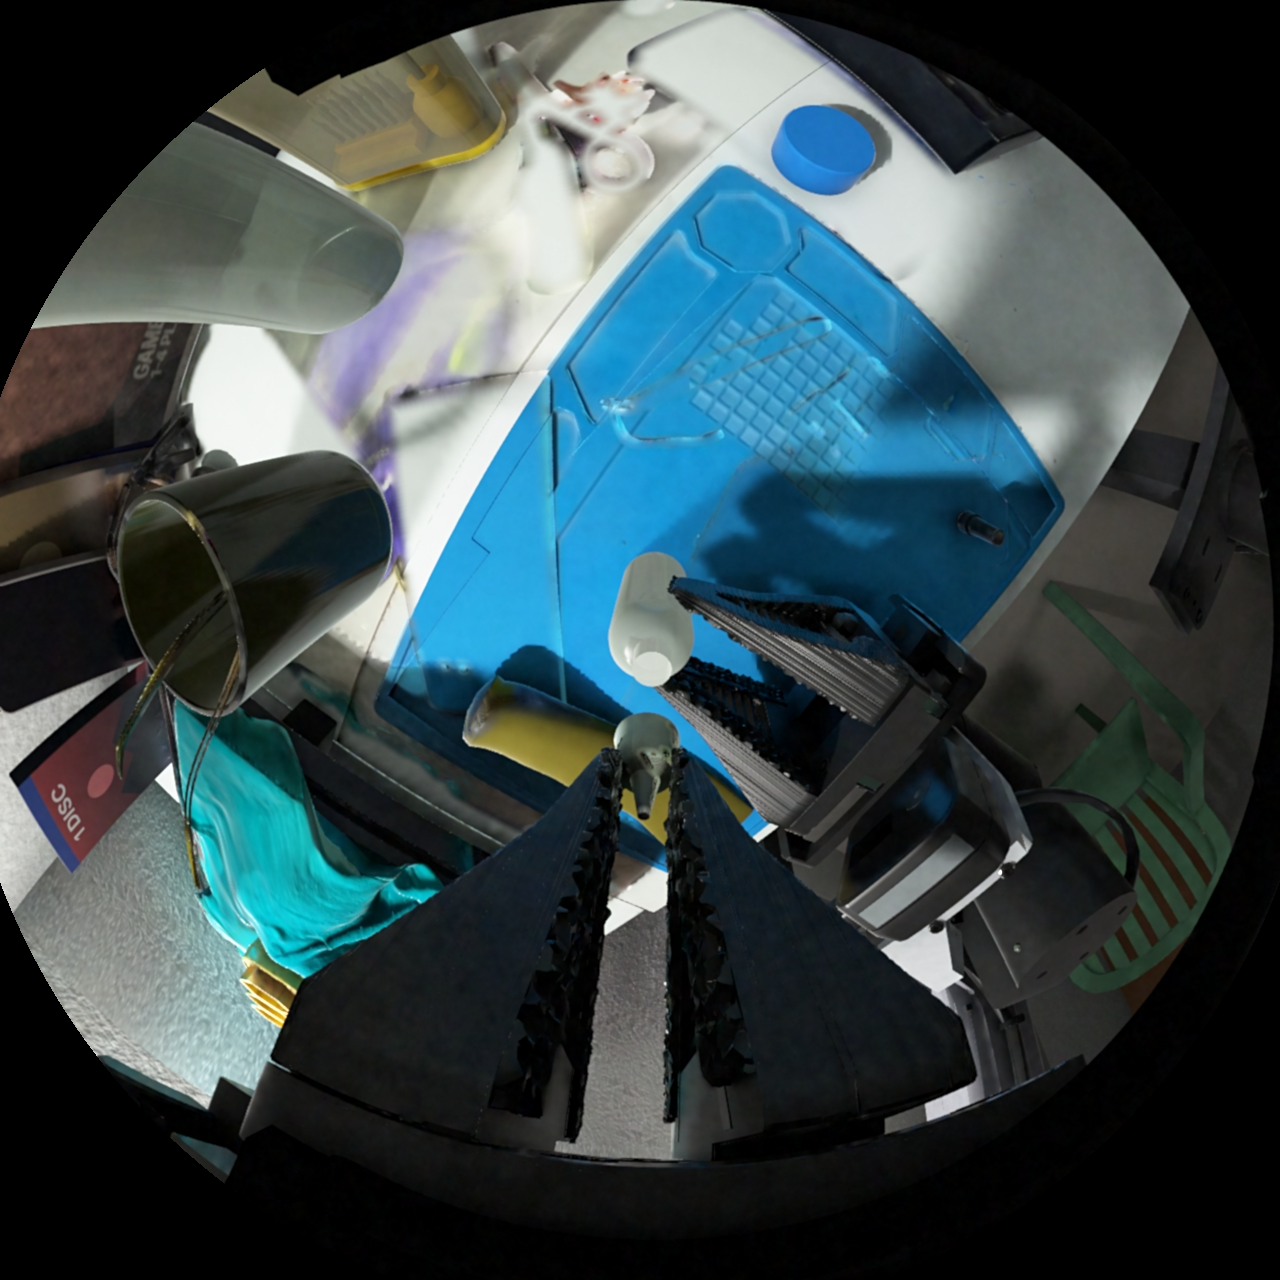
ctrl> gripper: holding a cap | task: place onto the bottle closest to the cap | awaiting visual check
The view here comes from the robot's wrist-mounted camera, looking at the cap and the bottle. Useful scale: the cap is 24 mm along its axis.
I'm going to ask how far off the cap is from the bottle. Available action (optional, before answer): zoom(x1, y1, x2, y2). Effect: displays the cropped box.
zoom(510, 640, 760, 890)
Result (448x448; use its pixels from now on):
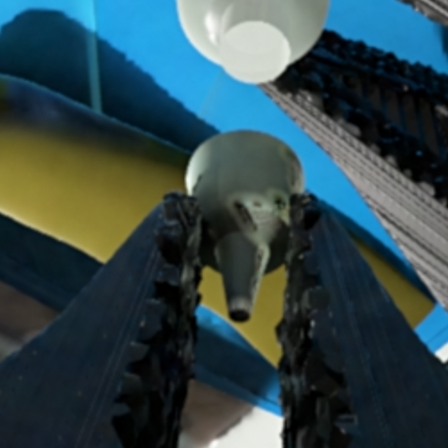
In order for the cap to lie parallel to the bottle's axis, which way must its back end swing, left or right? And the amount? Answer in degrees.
0°
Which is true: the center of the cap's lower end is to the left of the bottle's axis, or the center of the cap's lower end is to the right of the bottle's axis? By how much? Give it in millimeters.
0 mm
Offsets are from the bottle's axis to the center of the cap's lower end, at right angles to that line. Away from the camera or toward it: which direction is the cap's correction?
Toward the camera.
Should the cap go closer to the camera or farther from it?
Closer
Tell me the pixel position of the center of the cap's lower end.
(246, 176)
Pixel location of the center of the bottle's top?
(254, 53)
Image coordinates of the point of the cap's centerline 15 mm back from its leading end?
(241, 258)
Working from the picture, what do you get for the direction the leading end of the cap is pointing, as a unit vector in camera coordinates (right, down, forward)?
[0.05, -0.45, 0.89]
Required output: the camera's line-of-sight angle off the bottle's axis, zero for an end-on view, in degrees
29
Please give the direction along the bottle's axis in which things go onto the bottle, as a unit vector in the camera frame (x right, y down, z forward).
[0.04, -0.44, 0.90]
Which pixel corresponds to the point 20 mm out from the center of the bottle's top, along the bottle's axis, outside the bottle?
(250, 127)
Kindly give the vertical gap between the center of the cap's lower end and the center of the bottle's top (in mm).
27
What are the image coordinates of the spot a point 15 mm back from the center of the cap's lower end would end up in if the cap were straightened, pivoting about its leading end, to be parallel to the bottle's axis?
(242, 256)
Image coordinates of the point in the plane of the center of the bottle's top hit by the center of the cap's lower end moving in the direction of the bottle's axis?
(251, 69)
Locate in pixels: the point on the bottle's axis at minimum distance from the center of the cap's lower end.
(249, 158)
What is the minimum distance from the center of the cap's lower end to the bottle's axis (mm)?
3
